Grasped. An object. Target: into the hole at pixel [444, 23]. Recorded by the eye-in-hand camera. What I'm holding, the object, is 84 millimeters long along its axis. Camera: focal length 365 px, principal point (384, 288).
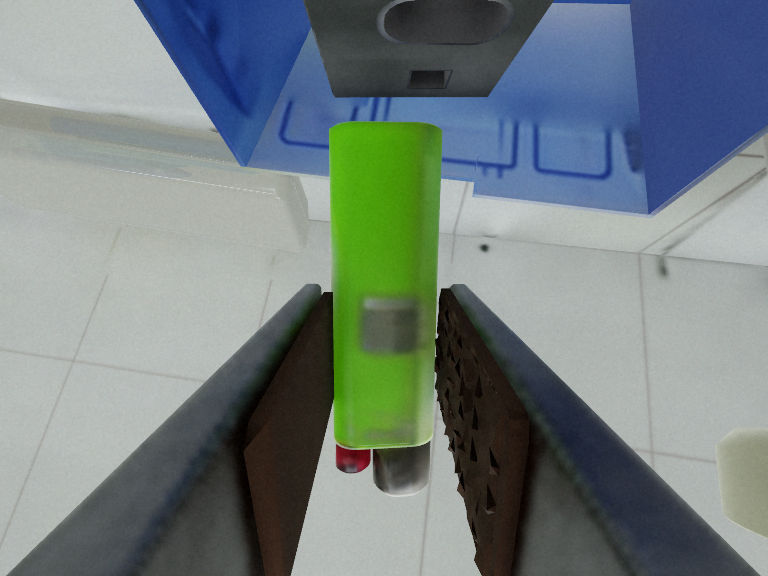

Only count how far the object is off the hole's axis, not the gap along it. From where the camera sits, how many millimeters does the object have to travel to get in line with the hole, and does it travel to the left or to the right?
12.7 mm, to the right

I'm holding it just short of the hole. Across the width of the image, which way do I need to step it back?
To the right.

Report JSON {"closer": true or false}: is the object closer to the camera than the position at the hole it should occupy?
{"closer": true}
